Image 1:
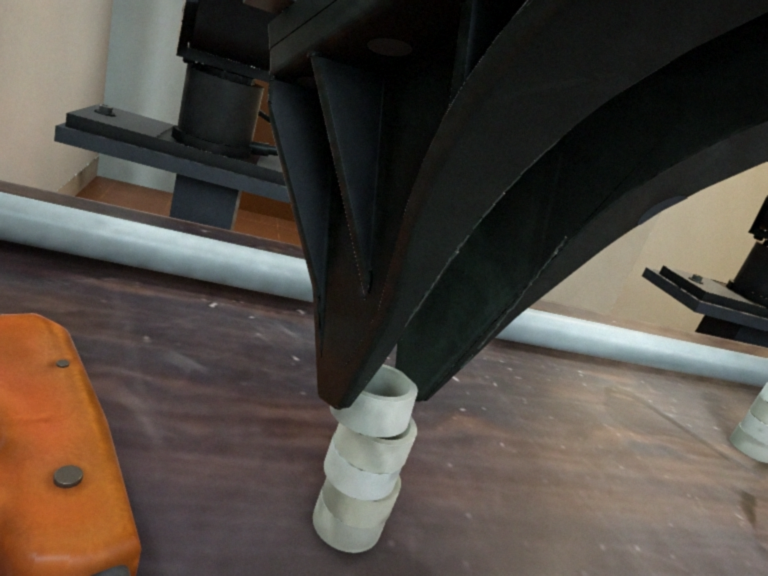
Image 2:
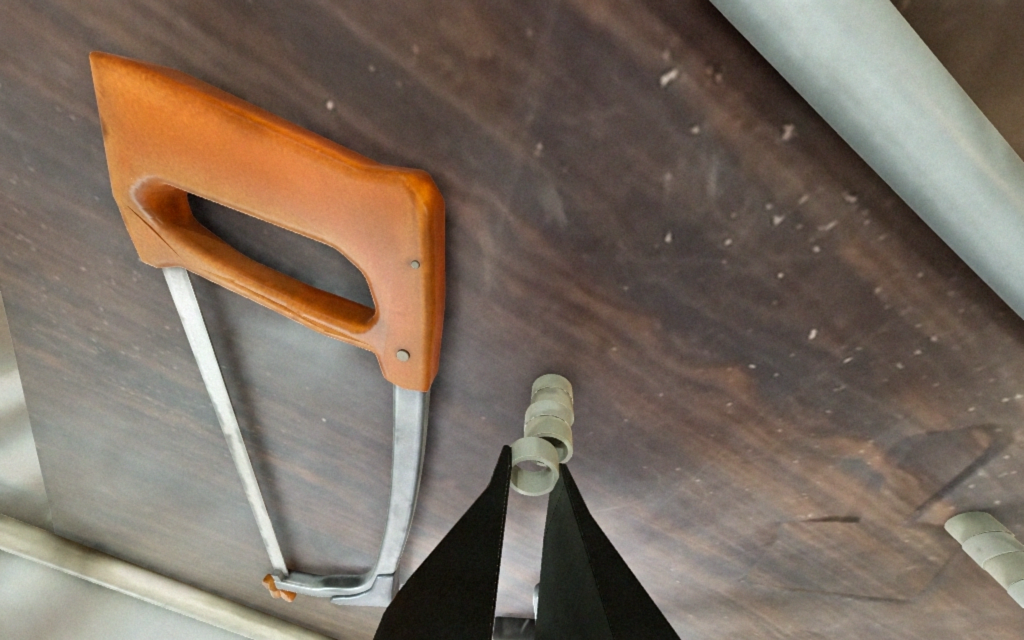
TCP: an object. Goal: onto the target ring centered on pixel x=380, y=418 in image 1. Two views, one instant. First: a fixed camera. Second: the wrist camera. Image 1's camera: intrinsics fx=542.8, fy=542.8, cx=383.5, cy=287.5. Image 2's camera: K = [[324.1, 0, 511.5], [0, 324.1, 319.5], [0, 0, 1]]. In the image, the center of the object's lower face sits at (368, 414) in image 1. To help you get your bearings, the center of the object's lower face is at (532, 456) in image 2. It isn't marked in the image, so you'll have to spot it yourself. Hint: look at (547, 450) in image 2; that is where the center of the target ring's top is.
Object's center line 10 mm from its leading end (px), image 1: (377, 380)
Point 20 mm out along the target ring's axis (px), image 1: (403, 357)
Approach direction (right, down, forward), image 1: [-0.30, 0.89, 0.35]
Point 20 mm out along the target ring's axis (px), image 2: (547, 495)
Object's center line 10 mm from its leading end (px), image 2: (531, 476)
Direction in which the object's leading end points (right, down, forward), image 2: [0.09, -0.38, 0.92]
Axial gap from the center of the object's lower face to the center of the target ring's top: 3 mm
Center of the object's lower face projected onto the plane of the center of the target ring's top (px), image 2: (532, 449)
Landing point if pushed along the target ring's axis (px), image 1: (365, 424)

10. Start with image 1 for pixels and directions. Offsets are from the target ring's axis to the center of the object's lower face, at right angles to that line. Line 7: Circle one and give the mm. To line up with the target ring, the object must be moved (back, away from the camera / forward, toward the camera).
Back, away from the camera, 5 mm

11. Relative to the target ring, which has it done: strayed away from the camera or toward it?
toward

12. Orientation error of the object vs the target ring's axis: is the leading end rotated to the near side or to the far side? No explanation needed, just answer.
Near side

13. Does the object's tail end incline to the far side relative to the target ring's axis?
Yes

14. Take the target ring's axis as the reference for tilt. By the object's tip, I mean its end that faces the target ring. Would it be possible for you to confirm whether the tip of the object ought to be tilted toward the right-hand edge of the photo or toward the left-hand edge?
It ought to be tilted toward the left-hand edge.

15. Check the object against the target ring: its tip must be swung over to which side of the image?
Left

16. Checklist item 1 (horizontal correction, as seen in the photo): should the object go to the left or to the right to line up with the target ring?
Right
